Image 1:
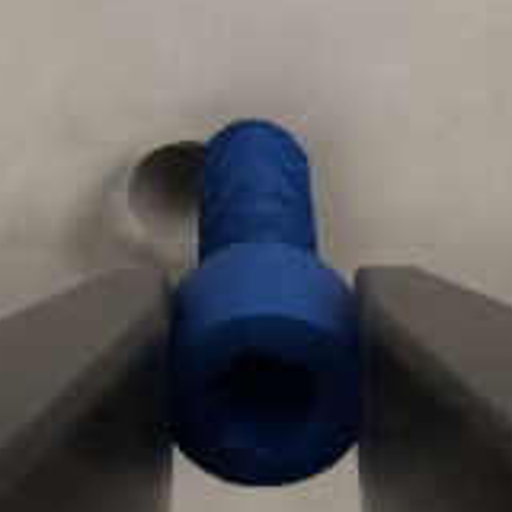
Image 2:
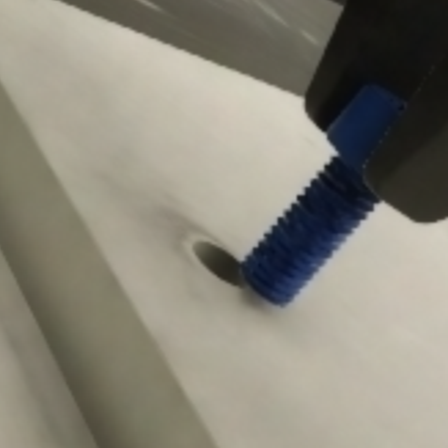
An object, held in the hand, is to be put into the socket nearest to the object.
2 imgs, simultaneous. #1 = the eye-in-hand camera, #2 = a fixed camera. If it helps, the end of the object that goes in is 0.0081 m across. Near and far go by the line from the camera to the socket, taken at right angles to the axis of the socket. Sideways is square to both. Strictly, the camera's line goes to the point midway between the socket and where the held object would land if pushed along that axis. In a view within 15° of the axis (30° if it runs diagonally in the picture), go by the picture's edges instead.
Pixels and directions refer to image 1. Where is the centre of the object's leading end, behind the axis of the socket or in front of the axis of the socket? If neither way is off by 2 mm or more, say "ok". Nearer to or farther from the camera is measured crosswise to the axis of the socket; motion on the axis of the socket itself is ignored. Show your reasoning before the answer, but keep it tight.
Image 1: leading end at [253, 167], socket at [187, 194]
Image 2: leading end at [262, 285], socket at [222, 263]
Let g be the gap along the axis, d the offset away from image 1's camera, and s the offset to the right in image 1
s ≈ 5.1 mm
In image 1 it looks -1.9 mm out along the axis: 0.56 g + 0.83 d - 0.03 s = -1.9
In image 2 it looks 0.8 mm out along the axis: 0.93 g - 0.24 d - 0.28 s = 0.8
Solving: g = 1.6 mm, d = -3.2 mm
Answer: in front
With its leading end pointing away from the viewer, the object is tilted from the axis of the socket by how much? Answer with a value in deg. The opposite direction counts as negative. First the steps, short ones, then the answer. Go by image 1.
If it were straight, the object would be seen about 34° from end-on
It's seen about 30° from end-on
Its back end leans 34 - 30 = 4° toward the viewer, so its leading end points away from the viewer
Answer: 4
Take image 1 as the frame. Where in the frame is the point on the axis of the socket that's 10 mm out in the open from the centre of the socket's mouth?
[188, 274]
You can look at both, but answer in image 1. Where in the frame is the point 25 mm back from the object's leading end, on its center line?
[263, 373]
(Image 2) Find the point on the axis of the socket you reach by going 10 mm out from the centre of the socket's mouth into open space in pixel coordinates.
[267, 205]
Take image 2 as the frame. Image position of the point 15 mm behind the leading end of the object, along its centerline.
[339, 197]
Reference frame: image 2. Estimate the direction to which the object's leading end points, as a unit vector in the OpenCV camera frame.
[-0.54, 0.75, 0.39]
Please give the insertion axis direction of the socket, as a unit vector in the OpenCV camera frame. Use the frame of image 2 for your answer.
[-0.49, 0.76, 0.43]
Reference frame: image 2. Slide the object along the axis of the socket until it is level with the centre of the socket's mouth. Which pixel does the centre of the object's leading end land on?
[255, 294]
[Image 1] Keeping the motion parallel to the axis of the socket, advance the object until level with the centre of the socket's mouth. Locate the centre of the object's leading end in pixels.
[253, 156]
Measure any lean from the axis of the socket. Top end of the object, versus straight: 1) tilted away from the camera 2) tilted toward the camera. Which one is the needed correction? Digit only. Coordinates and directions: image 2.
2
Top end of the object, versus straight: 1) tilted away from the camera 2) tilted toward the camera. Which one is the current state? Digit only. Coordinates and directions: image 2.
1
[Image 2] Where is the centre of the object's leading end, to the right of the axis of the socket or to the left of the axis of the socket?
right
